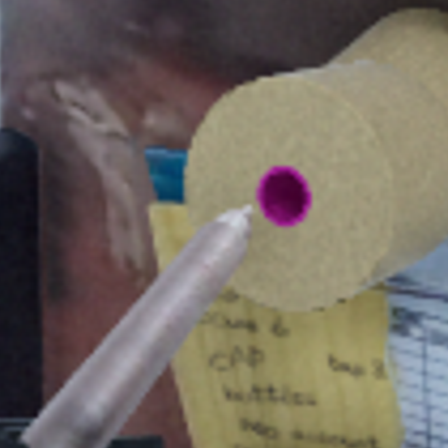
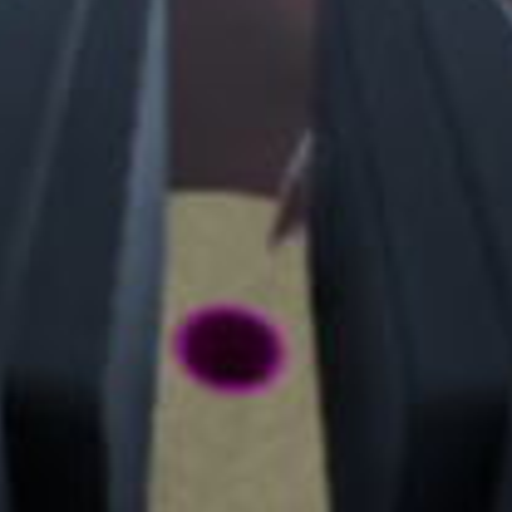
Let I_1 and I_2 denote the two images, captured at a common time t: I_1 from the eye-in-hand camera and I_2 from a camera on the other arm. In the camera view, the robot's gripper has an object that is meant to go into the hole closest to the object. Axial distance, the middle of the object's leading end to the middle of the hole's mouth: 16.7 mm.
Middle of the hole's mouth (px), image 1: (283, 196)
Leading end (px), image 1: (250, 208)
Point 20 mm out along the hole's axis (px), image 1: (234, 213)
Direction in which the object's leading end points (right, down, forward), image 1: [0.32, -0.30, 0.90]
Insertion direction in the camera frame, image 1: [0.55, -0.15, 0.82]
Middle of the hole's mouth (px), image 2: (229, 348)
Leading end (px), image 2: (270, 247)
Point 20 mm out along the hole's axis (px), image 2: (259, 227)
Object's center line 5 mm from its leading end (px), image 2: (290, 222)
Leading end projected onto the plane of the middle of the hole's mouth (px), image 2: (245, 346)
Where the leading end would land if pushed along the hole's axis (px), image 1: (291, 194)

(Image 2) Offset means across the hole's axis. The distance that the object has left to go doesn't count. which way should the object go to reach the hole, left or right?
left

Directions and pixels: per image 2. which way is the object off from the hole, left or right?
right

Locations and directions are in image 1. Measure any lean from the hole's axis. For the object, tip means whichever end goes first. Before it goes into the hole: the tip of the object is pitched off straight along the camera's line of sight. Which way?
Away from the lens

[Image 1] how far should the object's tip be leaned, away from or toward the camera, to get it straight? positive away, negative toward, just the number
-11°

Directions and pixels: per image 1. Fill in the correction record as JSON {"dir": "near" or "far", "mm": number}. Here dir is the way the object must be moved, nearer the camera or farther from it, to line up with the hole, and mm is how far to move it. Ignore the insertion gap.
{"dir": "far", "mm": 2}
